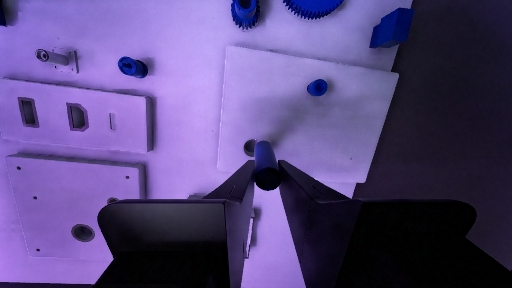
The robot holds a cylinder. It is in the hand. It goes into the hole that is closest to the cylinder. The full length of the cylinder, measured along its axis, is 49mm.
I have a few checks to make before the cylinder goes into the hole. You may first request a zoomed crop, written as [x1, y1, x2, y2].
[210, 90, 310, 190]
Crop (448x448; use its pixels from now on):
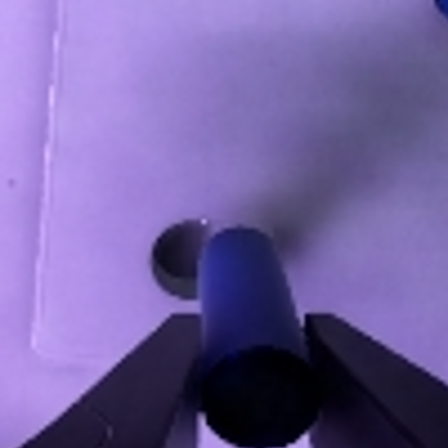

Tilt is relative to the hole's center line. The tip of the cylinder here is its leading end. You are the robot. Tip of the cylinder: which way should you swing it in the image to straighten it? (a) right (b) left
b

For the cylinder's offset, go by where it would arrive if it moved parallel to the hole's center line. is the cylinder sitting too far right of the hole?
yes

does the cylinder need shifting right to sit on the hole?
no

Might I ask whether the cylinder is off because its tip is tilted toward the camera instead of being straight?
Yes

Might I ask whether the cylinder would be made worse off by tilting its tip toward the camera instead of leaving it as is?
Yes

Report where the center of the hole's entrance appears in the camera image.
(192, 260)

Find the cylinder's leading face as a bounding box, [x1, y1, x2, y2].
[199, 225, 280, 301]

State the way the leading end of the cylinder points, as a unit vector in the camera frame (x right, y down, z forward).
[-0.01, -0.33, 0.94]

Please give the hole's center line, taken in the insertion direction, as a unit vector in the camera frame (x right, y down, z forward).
[-0.07, -0.25, 0.97]

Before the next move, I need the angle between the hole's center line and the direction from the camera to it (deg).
16°

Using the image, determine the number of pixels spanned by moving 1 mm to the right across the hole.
4.9

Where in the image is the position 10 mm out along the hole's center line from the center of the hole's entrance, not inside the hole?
(194, 275)

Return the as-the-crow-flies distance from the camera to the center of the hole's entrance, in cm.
14.9 cm

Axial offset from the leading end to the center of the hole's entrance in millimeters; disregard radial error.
Can't tell exactly at this size: about 6 to 22 mm. A closer look would settle it.

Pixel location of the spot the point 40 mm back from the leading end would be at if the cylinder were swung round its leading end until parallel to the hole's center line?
(272, 343)

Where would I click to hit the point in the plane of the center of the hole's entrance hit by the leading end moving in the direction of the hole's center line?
(235, 252)

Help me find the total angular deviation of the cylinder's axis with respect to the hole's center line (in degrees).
6°
